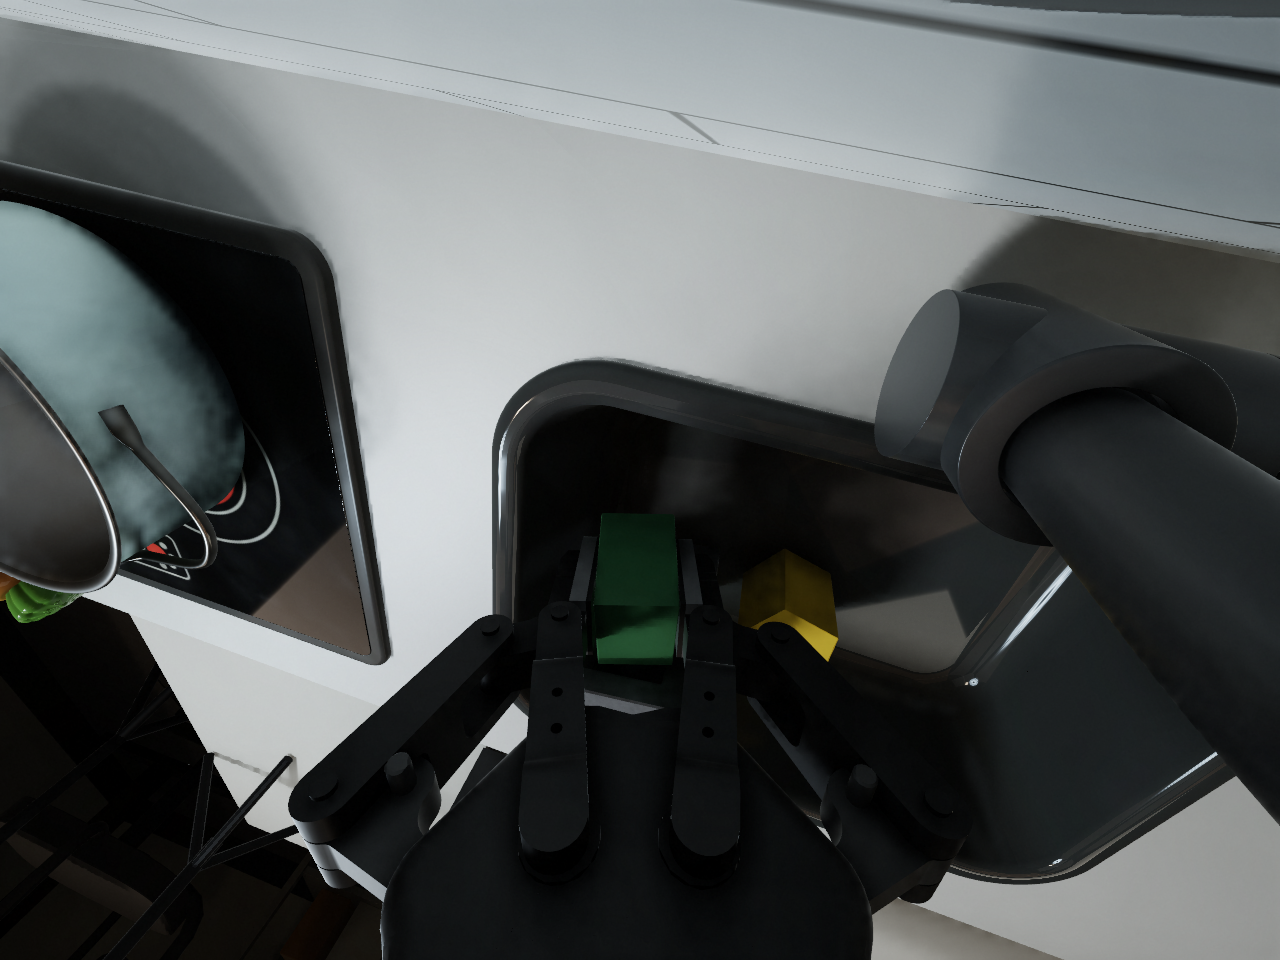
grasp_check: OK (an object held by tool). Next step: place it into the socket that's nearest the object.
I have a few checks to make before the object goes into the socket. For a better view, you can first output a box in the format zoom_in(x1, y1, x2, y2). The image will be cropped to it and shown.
zoom_in(480, 500, 760, 780)
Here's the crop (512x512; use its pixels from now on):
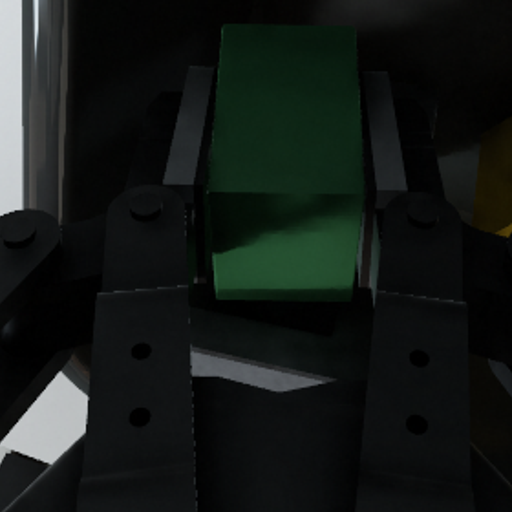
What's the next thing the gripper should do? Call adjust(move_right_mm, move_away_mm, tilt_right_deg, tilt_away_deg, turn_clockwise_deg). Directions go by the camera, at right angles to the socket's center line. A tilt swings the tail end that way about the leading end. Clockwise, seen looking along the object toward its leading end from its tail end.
adjust(-0.1, -1.9, 0, 12, 13)
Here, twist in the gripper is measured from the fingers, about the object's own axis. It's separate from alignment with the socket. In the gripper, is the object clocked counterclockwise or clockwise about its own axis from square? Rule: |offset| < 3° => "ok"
ok
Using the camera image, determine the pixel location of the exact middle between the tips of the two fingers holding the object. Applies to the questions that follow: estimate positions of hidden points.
(287,126)
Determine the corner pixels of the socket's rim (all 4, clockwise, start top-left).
(244,161), (367,184), (332,337), (186,305)
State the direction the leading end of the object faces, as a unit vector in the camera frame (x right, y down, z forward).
[-0.02, 0.74, 0.67]
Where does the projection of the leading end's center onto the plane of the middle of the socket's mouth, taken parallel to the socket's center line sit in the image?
(284,233)
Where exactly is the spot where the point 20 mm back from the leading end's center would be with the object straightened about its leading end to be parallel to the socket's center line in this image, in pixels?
(287,140)
